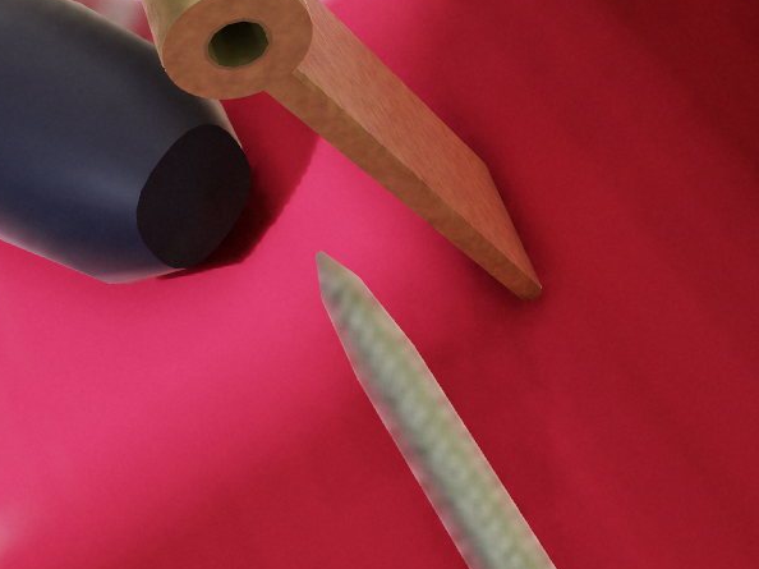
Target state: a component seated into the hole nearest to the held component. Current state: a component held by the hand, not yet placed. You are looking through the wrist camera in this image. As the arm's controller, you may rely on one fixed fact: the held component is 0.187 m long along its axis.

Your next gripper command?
Tilt the component's tail end 9° left and 8° away from the camera, pivoting on its leading end. Shift the component 1.6 mm towards the camera. Then slide it straight in.
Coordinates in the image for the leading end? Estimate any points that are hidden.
(319, 254)
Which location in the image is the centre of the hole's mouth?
(238, 44)
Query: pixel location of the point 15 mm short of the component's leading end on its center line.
(404, 391)
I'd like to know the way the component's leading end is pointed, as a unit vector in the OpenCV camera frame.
[-0.43, -0.63, 0.65]
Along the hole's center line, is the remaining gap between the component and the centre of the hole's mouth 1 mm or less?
No
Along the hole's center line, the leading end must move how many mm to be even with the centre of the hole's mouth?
21.5 mm
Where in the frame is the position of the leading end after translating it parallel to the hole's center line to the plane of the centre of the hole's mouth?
(248, 55)
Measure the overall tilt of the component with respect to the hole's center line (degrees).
12
